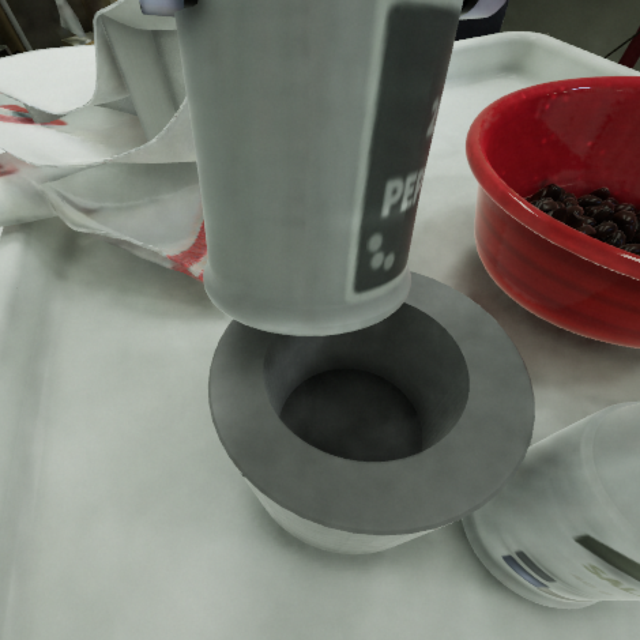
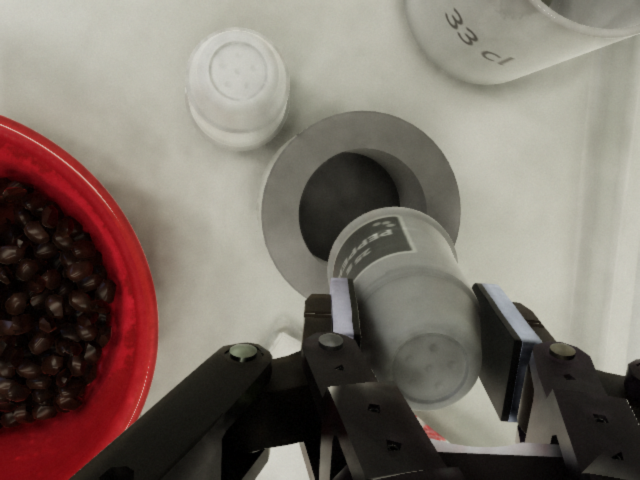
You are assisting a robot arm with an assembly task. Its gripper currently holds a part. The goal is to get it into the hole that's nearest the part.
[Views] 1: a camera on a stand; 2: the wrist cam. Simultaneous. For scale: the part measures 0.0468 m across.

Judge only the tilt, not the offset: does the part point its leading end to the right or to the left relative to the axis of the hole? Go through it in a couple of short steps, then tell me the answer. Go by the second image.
Leading end at (391, 269)
50 mm back along its center line: (414, 329)
If it were straight, that would be at (439, 298)
The difference has a component of 22.7 px to the left
At about 3.48 px/mm, that's 22.7 / 3.48 = 6.5 mm
Its back end leans asin(6.5 / 50) = 7° that way, so its leading end points to the right
=> Right

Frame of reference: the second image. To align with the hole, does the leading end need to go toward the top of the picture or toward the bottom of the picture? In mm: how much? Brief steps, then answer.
Leading end at (391, 269), hole at (363, 214)
Gap along the axis ≈ 14.8 mm
Pushed straight in, it lands at (381, 262)
Its miss has a component of 48.8 px toward the bottom of the picture
Scale that way ≈ 2.59 px/mm
Offset = 48.8 / 2.59 = 18.8 mm
=> Up, 18.8 mm

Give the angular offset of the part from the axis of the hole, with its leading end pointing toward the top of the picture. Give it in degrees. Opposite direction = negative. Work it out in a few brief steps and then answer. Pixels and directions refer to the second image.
Leading end at (391, 269)
50 mm back along its center line: (414, 329)
If it were straight, that would be at (439, 298)
The difference has a component of 31.8 px toward the bottom of the picture
At about 3.53 px/mm, that's 31.8 / 3.53 = 9.0 mm
Its back end leans asin(9.0 / 50) = 10° that way, so its leading end points toward the top of the picture
=> 10
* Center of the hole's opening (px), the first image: (362, 364)
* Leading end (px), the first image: (306, 277)
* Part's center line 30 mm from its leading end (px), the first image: (311, 105)
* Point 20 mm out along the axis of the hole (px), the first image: (375, 304)
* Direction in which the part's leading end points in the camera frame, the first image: [0.00, 0.68, 0.73]
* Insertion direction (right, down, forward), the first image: [0.06, 0.51, 0.86]
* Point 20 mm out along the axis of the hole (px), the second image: (376, 218)
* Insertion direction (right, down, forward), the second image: [-0.14, -0.11, 0.98]
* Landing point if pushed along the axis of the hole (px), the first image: (307, 321)

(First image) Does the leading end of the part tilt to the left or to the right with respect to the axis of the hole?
Left

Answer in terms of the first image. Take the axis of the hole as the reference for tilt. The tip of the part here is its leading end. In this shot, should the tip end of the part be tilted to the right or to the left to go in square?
It should be tilted to the right.

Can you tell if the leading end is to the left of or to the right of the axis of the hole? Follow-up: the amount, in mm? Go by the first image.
Left, 15.1 mm
